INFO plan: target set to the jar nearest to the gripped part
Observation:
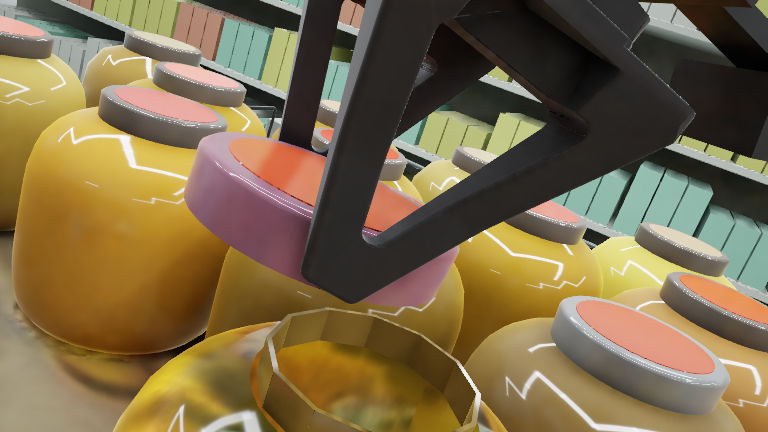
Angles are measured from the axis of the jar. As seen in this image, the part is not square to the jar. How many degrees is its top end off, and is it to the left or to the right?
5.5 degrees, to the right

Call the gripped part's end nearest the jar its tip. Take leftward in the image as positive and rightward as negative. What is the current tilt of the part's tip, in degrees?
5.5°

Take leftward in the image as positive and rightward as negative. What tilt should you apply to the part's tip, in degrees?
-5.5°

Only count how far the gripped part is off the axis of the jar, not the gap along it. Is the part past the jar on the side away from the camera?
Yes

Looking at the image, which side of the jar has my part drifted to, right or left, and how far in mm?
Left, 27 mm

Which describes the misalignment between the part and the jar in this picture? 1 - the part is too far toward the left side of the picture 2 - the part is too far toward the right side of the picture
1

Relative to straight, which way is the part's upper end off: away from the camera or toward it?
Its upper end is off away from the camera.

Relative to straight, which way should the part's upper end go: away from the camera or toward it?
Its upper end should go toward the camera.
